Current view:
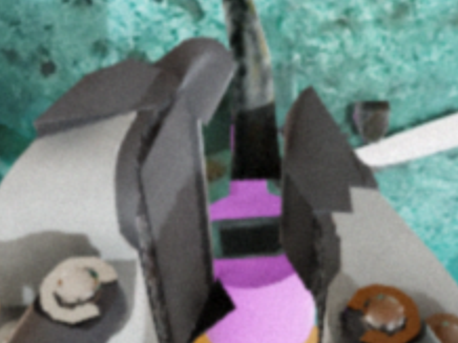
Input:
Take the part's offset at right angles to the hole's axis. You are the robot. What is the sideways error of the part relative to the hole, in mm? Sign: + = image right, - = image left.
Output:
+2.6 mm
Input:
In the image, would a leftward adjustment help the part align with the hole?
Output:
Yes
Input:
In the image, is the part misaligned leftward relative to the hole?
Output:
No
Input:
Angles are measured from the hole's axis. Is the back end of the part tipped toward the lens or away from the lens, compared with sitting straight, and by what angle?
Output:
Away from the lens, 11°
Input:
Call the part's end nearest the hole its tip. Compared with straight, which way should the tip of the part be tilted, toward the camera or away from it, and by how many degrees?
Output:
Away from the camera, 11°
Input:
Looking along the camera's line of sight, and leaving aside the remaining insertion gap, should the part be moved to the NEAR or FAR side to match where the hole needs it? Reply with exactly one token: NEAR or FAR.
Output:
FAR
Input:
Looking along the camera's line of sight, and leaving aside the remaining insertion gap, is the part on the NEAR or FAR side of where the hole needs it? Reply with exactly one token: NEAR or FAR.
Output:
NEAR
